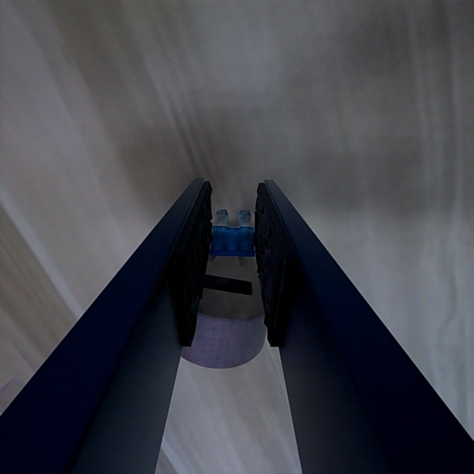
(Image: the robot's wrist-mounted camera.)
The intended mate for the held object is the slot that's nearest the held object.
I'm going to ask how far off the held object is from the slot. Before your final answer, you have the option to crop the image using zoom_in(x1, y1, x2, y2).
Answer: zoom_in(180, 180, 320, 320)
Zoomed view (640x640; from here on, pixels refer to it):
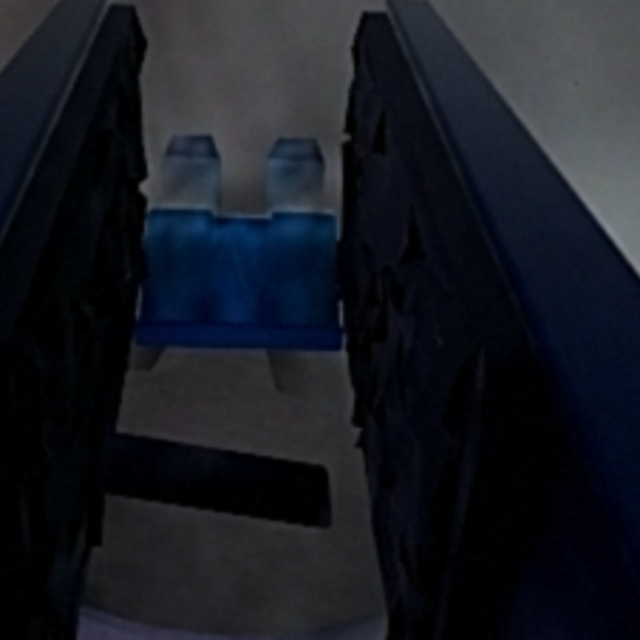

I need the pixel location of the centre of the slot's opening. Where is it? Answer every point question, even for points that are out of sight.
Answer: (198, 475)

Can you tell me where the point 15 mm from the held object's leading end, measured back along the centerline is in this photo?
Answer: (243, 179)

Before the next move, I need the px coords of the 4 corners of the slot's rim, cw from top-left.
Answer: (78, 425), (328, 466), (333, 530), (53, 485)

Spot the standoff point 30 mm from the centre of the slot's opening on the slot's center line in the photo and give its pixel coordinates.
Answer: (252, 161)

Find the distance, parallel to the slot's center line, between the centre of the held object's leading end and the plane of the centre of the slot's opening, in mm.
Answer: 12 mm

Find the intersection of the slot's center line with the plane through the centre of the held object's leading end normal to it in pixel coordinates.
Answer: (219, 354)

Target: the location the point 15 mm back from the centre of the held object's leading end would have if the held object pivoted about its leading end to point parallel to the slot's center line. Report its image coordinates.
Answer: (266, 186)

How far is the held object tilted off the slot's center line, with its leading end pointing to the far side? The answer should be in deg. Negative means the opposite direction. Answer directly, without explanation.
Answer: -8

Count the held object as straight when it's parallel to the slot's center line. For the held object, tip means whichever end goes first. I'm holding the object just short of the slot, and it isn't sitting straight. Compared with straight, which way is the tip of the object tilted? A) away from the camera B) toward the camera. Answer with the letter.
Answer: B

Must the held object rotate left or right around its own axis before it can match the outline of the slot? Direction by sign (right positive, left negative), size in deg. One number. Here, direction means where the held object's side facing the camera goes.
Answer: -2

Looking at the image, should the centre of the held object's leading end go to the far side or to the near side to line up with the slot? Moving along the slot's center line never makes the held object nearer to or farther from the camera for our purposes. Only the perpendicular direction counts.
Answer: near side

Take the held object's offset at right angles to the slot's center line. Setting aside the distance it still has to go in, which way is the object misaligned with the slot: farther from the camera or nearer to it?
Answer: Farther
